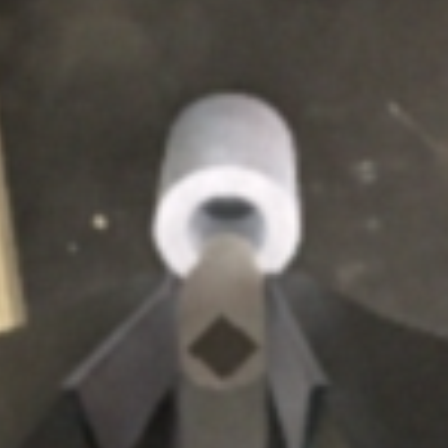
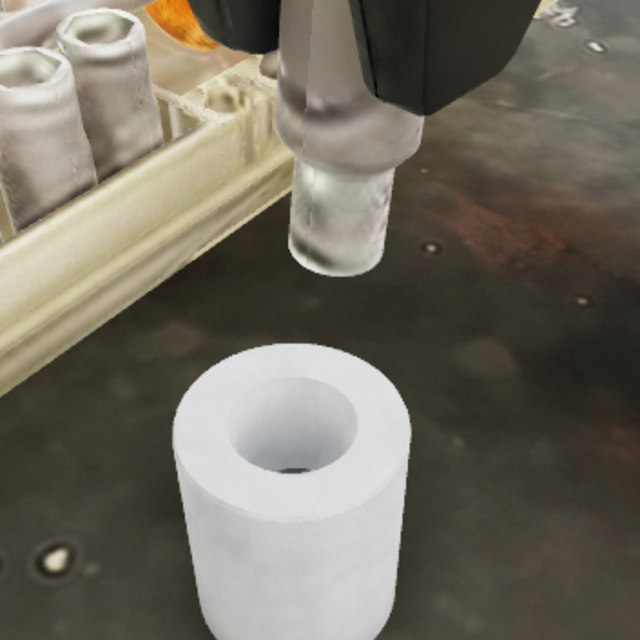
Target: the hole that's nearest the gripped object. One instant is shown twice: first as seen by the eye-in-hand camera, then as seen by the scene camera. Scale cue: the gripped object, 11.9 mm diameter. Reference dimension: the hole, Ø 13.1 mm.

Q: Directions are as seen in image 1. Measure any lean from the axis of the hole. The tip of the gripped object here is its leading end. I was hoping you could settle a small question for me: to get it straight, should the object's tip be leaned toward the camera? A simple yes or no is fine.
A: Yes
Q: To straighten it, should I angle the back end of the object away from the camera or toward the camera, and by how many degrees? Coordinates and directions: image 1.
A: Away from the camera, 7 degrees
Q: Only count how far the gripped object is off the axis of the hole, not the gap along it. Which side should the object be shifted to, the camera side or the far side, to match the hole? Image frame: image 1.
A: The far side, 6 mm.
